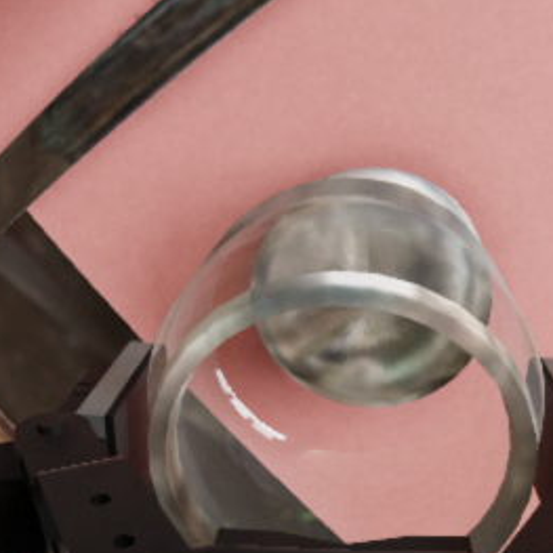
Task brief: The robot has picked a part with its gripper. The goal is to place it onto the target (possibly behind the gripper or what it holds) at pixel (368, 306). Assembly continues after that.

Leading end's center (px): (349, 331)
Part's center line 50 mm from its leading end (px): (343, 434)
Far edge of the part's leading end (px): (324, 455)
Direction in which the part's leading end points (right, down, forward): [-0.01, -0.31, 0.95]
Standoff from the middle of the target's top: 29.5 mm
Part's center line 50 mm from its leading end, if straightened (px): (325, 437)
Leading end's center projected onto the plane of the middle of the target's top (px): (359, 290)
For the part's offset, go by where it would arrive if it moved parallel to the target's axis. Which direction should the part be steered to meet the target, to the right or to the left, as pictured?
It should be steered to the right.
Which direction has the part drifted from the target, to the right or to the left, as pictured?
It has drifted to the left.
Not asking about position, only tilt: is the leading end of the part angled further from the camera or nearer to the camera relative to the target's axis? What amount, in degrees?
Further, 1°
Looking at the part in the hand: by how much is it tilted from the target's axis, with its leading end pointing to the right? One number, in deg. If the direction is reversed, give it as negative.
-4
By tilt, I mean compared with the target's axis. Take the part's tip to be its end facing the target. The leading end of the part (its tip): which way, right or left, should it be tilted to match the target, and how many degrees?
Right, 4°
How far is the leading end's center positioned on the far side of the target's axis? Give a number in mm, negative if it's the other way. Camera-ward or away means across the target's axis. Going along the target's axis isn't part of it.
-4.1
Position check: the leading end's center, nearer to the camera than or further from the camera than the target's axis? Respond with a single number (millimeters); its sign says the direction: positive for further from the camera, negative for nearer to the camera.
-4.1
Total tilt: 4°
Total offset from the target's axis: 5.3 mm
